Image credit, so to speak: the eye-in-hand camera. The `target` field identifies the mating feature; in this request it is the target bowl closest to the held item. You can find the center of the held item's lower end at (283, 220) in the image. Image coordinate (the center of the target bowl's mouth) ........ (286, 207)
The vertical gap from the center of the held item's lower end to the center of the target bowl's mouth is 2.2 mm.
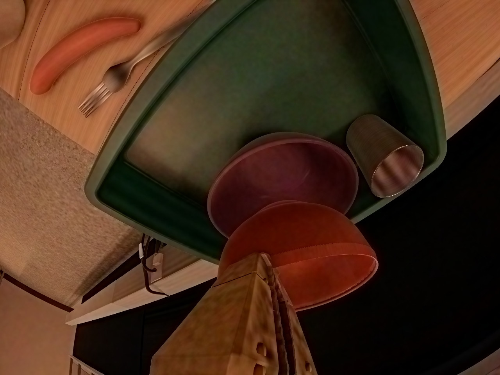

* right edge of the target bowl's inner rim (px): (356, 187)
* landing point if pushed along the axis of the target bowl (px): (282, 218)
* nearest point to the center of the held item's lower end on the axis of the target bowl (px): (287, 209)

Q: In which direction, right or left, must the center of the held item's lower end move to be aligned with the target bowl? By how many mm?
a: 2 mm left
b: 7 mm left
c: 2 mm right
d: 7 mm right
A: d

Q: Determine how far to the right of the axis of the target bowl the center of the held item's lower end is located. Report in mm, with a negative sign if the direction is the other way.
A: -7

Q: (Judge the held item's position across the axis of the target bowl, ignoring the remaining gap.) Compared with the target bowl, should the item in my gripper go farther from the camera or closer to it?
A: It should go closer to the camera.

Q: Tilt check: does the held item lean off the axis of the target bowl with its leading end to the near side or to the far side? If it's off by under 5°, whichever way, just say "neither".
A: neither

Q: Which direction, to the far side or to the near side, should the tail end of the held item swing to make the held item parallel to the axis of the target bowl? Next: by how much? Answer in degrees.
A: 1° to the near side

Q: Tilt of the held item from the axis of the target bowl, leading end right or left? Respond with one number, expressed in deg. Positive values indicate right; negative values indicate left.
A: 0
